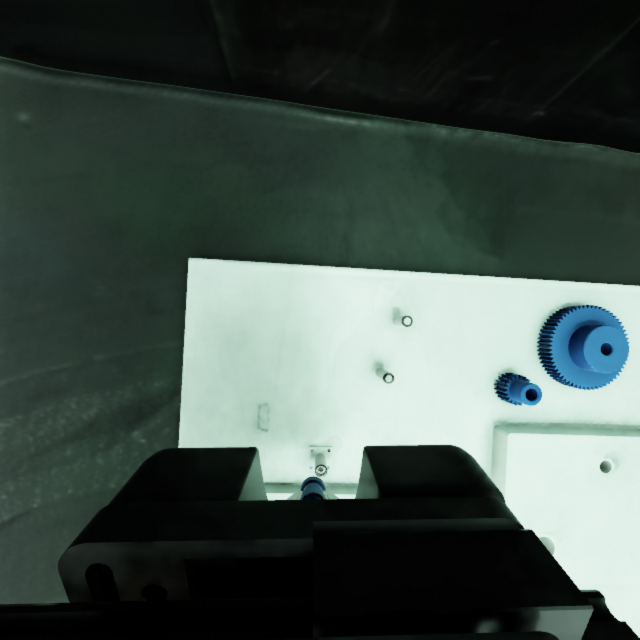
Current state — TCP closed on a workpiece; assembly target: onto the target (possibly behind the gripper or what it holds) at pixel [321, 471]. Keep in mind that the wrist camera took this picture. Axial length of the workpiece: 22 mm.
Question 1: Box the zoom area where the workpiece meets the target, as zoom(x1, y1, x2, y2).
zoom(260, 430, 360, 530)
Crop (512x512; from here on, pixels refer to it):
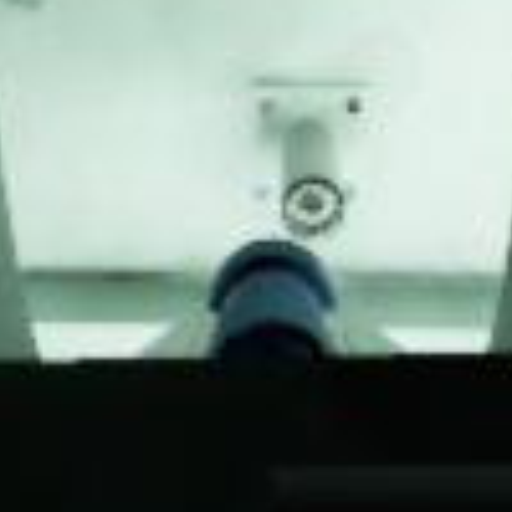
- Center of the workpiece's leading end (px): (271, 301)
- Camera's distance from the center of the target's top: 19.4 cm
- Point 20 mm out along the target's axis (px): (323, 317)
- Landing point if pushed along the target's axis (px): (268, 189)
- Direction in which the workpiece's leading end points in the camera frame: [-0.02, 0.08, 1.00]
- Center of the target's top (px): (313, 211)
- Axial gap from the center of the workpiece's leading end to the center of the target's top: 21 mm
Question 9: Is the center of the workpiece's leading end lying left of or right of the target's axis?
Left
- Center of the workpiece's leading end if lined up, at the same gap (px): (323, 326)
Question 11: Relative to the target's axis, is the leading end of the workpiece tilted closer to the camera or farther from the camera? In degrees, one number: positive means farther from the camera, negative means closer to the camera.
5
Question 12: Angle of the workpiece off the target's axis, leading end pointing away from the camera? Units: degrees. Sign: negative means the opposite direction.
5
